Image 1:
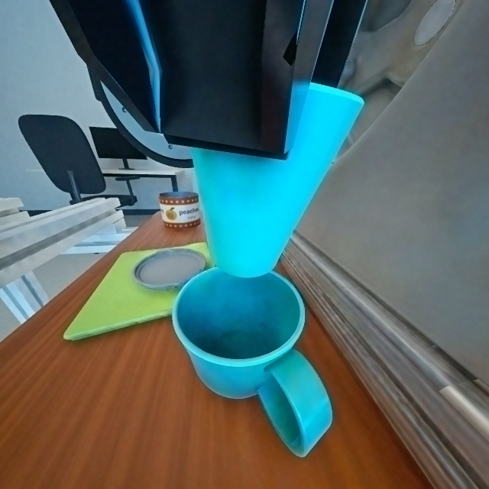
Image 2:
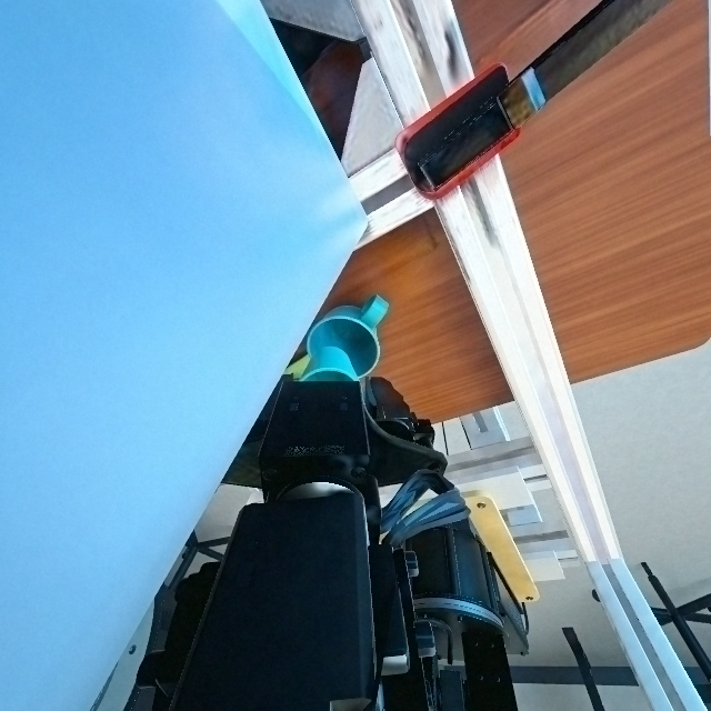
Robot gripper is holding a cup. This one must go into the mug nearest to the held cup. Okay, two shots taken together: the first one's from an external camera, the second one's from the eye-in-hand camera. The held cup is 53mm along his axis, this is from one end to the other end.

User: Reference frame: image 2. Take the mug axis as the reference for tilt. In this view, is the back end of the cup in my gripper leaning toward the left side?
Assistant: No
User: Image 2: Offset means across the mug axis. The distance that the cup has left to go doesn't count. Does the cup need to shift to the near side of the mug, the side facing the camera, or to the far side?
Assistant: near
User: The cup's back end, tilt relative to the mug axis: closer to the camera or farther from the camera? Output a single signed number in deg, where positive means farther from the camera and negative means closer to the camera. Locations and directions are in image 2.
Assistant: -13
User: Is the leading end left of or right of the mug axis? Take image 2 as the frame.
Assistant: Left
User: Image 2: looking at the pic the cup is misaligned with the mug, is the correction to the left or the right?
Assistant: to the right
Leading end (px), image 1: (243, 252)
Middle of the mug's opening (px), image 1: (239, 296)
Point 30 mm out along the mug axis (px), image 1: (240, 237)
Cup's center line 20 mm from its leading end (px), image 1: (250, 212)
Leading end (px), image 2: (330, 364)
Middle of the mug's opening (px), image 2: (342, 350)
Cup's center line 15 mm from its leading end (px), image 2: (329, 373)
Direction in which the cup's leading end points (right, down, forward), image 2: [-0.07, -0.37, 0.93]
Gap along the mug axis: 20.4 mm
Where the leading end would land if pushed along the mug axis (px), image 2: (335, 350)
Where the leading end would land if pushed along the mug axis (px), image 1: (242, 288)
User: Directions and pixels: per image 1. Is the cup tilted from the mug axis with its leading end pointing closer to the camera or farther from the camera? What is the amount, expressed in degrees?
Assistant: 14 deg farther
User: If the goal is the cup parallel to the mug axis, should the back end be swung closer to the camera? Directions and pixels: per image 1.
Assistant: No
